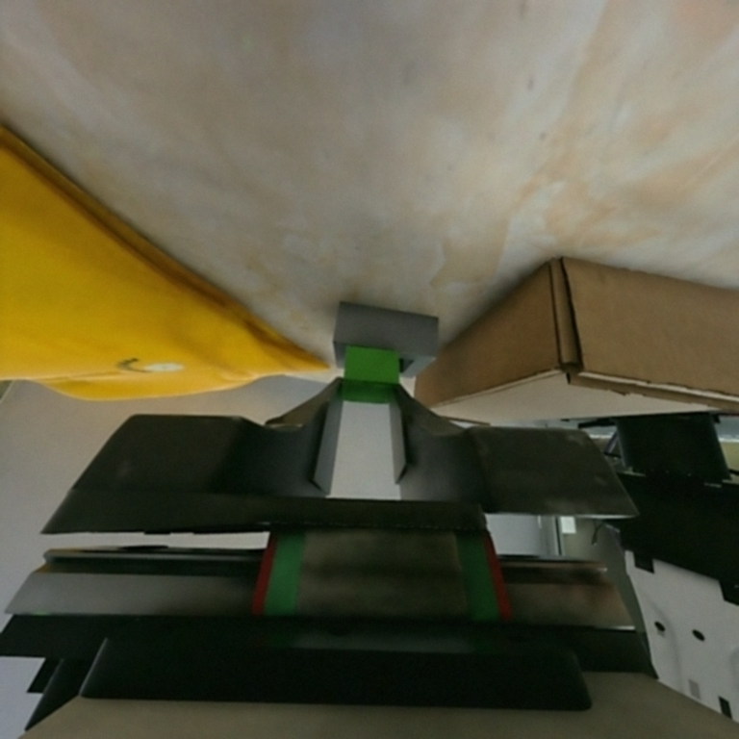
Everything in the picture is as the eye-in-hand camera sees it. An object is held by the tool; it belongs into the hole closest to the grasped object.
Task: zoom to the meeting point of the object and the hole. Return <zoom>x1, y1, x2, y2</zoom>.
<zoom>290, 290, 450, 450</zoom>
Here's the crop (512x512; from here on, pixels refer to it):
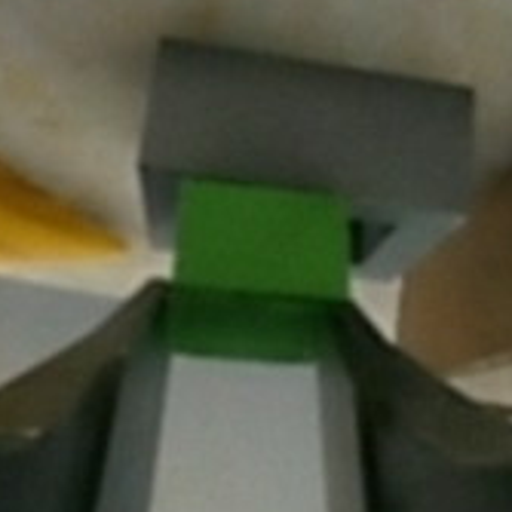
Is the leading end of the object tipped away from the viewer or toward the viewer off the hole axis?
away
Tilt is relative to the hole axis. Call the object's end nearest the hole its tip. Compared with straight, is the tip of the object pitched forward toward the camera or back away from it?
The tip is pitched back away from the camera.
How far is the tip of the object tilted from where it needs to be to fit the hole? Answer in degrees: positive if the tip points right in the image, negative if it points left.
-5°
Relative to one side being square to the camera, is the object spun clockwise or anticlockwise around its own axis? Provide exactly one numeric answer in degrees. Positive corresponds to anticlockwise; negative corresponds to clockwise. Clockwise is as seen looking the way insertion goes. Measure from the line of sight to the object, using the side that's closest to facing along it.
-8
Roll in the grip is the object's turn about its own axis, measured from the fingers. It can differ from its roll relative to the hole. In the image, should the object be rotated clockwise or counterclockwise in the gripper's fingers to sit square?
counterclockwise
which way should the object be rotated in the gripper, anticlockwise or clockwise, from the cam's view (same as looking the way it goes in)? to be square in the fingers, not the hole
anticlockwise
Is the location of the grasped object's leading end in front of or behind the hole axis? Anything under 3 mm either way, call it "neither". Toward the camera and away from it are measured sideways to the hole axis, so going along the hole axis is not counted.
in front
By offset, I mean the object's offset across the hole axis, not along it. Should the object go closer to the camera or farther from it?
Farther
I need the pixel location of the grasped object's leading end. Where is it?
(252, 232)
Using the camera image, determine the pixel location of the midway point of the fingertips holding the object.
(243, 276)
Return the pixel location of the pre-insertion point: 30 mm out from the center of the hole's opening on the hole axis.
(294, 365)
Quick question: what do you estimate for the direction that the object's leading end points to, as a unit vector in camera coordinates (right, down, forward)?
[0.02, -0.86, 0.52]
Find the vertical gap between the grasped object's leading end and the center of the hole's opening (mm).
5.9 mm
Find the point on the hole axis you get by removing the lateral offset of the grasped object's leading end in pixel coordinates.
(305, 261)
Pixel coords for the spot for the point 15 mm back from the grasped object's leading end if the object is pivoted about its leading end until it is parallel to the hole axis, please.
(243, 301)
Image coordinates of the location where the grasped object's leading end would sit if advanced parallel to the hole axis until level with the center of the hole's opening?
(256, 206)
